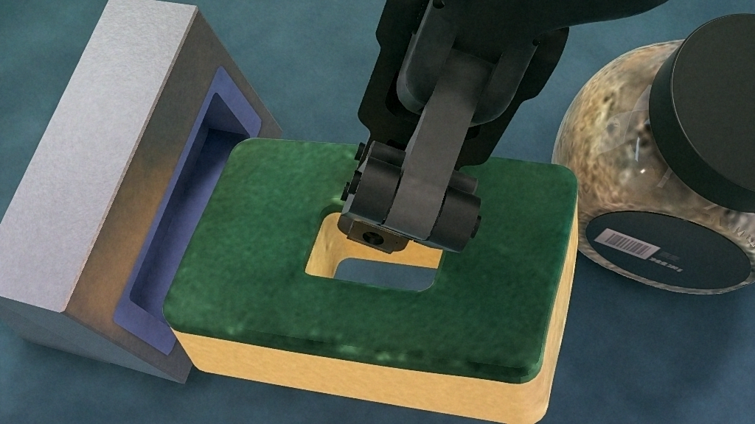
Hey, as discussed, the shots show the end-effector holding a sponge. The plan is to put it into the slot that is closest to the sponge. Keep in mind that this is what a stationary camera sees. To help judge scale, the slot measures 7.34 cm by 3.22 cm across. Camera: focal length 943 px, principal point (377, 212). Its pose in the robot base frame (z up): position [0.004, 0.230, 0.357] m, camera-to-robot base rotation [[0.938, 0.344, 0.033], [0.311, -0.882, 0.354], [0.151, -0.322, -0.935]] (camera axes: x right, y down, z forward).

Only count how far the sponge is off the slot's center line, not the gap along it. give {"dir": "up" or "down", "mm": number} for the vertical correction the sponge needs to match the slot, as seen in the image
{"dir": "up", "mm": 10.2}
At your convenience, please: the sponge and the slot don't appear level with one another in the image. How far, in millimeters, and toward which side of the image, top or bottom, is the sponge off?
Toward the bottom, 10.2 mm
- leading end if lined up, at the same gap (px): (229, 218)
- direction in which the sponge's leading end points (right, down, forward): [-0.95, -0.11, 0.29]
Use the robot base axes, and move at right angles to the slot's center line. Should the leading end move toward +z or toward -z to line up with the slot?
-z
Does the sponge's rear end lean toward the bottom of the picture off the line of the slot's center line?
no
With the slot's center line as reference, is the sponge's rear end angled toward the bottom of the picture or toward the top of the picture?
up
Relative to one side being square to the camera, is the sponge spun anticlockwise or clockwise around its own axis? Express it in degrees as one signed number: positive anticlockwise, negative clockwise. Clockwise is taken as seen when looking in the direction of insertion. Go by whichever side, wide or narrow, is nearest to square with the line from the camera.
-32
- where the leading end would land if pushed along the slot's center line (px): (176, 239)
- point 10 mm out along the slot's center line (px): (221, 216)
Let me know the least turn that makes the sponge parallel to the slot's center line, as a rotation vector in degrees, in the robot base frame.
[2, -1, -5]
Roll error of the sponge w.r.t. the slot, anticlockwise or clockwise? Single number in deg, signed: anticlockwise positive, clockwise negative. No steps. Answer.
-14
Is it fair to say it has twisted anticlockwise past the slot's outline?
No
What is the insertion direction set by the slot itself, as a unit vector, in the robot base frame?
[-0.92, 0.00, -0.40]
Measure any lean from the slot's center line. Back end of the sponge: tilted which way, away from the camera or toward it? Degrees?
Away from the camera, 3°
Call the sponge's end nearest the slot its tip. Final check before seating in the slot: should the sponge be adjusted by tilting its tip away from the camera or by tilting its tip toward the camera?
It should be adjusted by tilting its tip 3° away from the camera.
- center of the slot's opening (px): (194, 211)
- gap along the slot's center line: 13.1 mm
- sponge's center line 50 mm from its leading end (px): (361, 267)
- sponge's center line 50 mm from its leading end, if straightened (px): (356, 281)
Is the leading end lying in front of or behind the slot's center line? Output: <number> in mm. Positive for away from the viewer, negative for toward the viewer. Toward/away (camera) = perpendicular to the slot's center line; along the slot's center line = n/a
-6.9
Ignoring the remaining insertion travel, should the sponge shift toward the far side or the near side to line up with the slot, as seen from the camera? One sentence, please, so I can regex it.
It should shift toward the far side.
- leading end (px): (211, 247)
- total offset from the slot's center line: 12.3 mm
